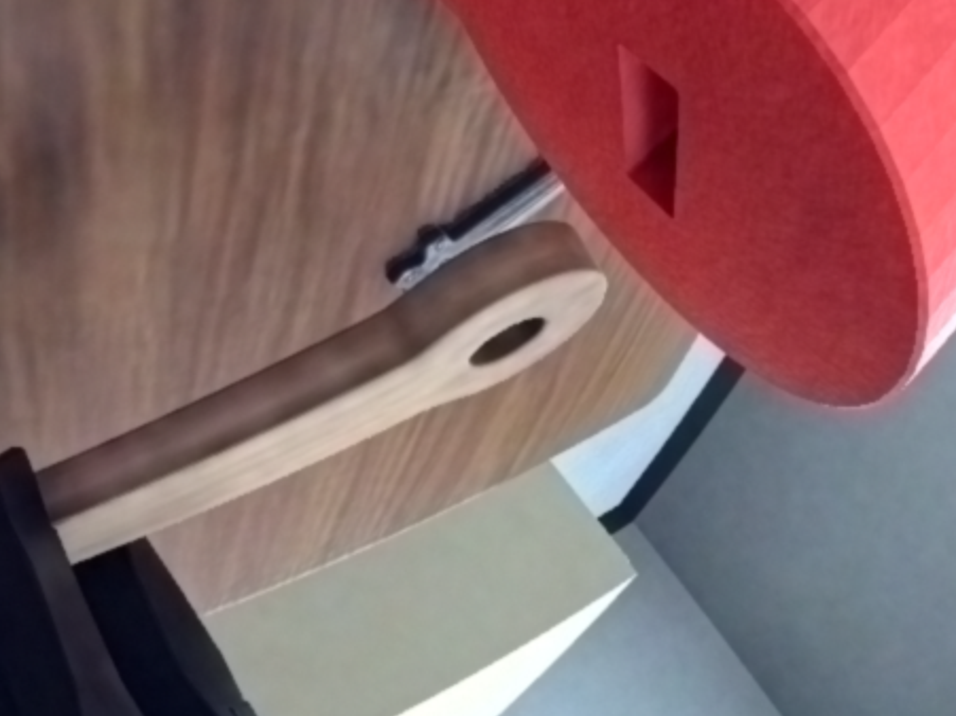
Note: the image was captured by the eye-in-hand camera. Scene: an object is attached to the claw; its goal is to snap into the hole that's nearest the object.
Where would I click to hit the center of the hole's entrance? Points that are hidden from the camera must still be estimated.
(649,137)
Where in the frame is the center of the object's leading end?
(592,263)
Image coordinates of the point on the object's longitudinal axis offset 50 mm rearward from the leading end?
(189,464)
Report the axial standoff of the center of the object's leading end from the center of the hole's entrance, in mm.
14.6 mm
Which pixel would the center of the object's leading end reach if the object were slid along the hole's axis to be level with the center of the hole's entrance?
(684,182)
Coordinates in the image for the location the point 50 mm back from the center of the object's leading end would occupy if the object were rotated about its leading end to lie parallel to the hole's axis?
(229,539)
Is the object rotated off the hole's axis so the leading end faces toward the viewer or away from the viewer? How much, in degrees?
Toward, 1°
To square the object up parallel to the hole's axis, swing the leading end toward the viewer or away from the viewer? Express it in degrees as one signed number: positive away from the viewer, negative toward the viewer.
1
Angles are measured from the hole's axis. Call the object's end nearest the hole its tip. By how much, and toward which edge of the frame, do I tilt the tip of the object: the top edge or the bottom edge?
11° toward the top edge
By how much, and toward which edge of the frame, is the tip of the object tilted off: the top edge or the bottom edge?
11° toward the bottom edge
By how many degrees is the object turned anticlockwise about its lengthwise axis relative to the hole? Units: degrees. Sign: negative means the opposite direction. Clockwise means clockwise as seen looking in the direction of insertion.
-4
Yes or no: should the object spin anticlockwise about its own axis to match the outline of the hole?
Yes
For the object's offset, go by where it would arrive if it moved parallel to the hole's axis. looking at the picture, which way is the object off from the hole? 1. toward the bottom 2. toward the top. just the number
1
